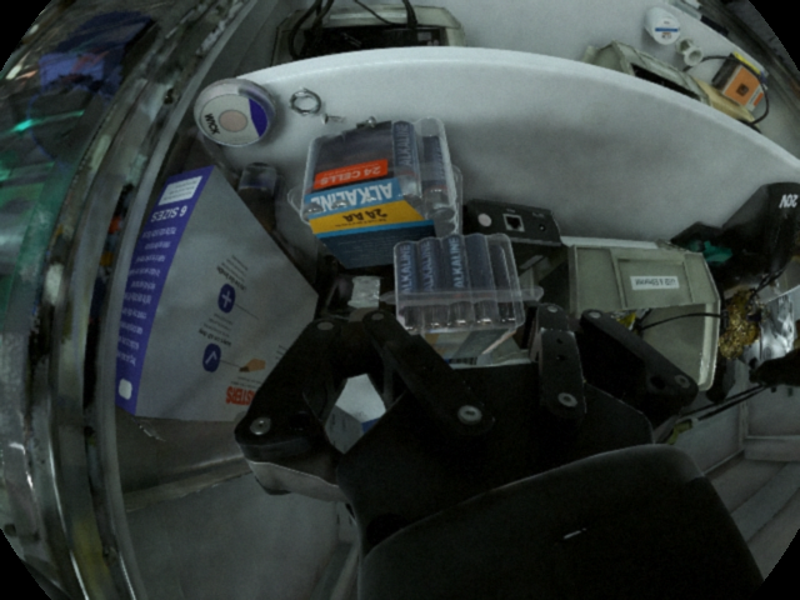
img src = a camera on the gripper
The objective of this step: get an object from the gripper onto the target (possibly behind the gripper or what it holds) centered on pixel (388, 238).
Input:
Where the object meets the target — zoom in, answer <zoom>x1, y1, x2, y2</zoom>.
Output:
<zoom>170, 0, 610, 440</zoom>
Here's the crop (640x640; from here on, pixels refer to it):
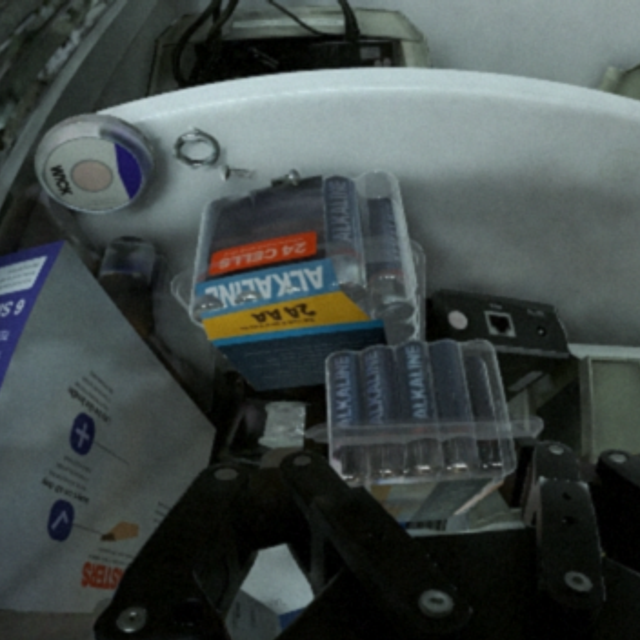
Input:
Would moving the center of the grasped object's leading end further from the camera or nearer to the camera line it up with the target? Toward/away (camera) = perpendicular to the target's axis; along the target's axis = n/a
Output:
Nearer
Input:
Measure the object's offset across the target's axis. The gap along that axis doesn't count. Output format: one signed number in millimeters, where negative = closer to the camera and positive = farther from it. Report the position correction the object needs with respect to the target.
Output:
-9
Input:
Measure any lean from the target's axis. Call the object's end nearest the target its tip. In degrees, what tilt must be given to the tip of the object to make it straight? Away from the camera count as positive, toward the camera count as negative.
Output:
-5°
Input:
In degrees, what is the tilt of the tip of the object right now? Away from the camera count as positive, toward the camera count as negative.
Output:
+5°
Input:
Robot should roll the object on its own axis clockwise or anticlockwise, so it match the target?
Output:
anticlockwise
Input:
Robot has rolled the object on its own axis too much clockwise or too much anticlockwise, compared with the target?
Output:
clockwise
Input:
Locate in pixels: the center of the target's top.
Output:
(317, 347)
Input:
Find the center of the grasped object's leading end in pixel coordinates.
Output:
(402, 386)
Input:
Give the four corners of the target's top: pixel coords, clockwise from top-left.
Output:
(183, 314), (414, 278), (417, 374), (255, 393)
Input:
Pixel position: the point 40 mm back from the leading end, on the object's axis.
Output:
(412, 492)
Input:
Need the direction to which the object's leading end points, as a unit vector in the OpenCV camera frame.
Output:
[-0.04, -0.93, 0.37]
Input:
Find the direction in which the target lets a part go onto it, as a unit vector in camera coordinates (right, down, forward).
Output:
[-0.05, -0.96, 0.28]
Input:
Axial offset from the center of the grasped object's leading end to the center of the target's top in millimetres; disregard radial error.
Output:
14 mm
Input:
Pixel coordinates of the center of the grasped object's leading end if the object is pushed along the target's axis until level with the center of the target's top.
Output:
(398, 351)
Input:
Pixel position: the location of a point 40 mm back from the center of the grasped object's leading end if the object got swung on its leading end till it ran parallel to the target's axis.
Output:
(412, 494)
